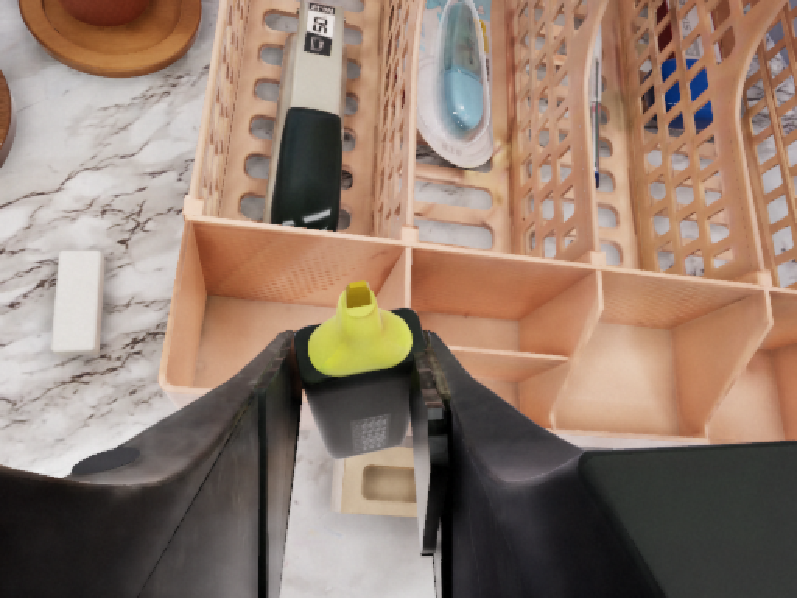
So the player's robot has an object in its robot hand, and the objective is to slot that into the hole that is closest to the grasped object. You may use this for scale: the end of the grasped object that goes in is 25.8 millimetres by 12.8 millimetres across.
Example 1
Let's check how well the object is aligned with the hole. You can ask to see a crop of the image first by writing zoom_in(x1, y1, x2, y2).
zoom_in(120, 178, 540, 598)
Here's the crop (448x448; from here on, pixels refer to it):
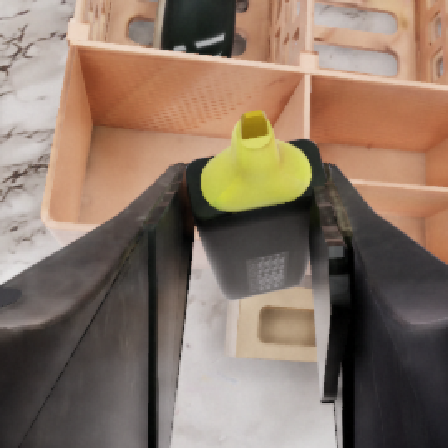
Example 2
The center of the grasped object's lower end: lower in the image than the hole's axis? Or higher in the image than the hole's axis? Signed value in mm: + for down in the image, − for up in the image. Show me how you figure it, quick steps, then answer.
Leading end at (260, 275), hole at (291, 326)
Gap along the axis ≈ 65.9 mm
Pushed straight in, it lands at (231, 291)
Its miss has a component of 34.4 px up in the image
Scale that way ≈ 2.62 px/mm
Offset = 34.4 / 2.62 = 13.1 mm
Answer: -13.1
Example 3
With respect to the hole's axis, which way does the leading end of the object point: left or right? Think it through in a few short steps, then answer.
Leading end at (260, 275)
50 mm back along its center line: (258, 218)
If it were straight, that would be at (299, 254)
The difference has a component of 40.0 px left
At about 4.25 px/mm, that's 40.0 / 4.25 = 9.4 mm
Its rear end leans asin(9.4 / 50) = 11° that way, so its leading end points right
Answer: Right
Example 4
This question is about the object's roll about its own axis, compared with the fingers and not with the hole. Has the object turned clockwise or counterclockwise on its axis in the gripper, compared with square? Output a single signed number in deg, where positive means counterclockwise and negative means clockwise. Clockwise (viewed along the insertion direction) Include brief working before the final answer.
Across its leading end, its midline runs from (220, 284) to (300, 266)
Square in the fingers, that would run from (220, 275) to (301, 275)
So it's rolled about 12° counterclockwise
Answer: 12
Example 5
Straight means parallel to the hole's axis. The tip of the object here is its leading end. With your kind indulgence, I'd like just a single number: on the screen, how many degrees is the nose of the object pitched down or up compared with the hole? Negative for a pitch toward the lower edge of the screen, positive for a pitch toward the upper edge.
-10°
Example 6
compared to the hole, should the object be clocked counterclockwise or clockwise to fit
clockwise
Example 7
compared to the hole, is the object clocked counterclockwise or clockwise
counterclockwise
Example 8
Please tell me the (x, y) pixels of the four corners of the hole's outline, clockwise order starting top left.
(259, 305), (326, 310), (324, 347), (256, 343)
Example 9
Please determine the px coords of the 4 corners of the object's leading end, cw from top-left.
(217, 264), (295, 248), (304, 286), (224, 304)
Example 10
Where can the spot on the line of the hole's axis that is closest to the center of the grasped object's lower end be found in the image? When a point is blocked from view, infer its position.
(340, 321)
